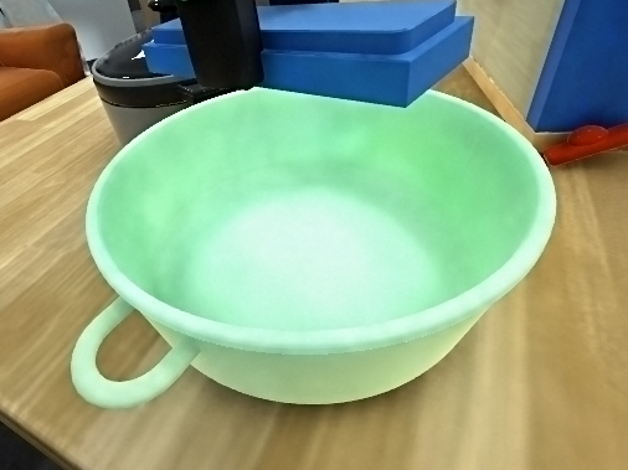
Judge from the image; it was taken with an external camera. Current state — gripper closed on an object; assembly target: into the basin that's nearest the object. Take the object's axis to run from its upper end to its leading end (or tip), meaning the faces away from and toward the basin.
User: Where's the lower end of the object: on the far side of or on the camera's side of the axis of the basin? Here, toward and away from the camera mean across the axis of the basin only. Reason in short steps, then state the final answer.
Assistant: Leading end at (276, 66), basin at (293, 158)
Gap along the axis ≈ 35.9 mm
Pushed straight in, it lands at (285, 166)
Its miss has a component of 7.5 px towards the camera
Scale that way ≈ 1.44 px/mm
Offset = 7.5 / 1.44 = 5.2 mm
Answer: Camera's side
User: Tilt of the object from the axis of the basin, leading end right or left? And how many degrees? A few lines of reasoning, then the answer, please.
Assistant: Leading end at (276, 66)
10 mm back along its center line: (272, 31)
If it were straight, that would be at (274, 31)
The difference has a component of 1.4 px left
At about 3.5 px/mm, that's 1.4 / 3.5 = 0.4 mm
Its upper end leans asin(0.4 / 10) = 2° that way, so its leading end points right
Answer: 2° right
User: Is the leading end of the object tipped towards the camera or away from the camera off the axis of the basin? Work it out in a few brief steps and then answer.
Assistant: Leading end at (276, 66)
10 mm back along its center line: (272, 31)
If it were straight, that would be at (274, 31)
The difference has a component of 0.3 px away from the camera
At about 0.9 px/mm, that's 0.3 / 0.9 = 0.3 mm
Its upper end leans asin(0.3 / 10) = 2° that way, so its leading end points towards the camera
Answer: Towards
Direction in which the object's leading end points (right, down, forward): [0.19, 0.80, 0.57]
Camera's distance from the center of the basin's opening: 14.6 cm
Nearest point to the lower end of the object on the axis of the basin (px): (286, 59)
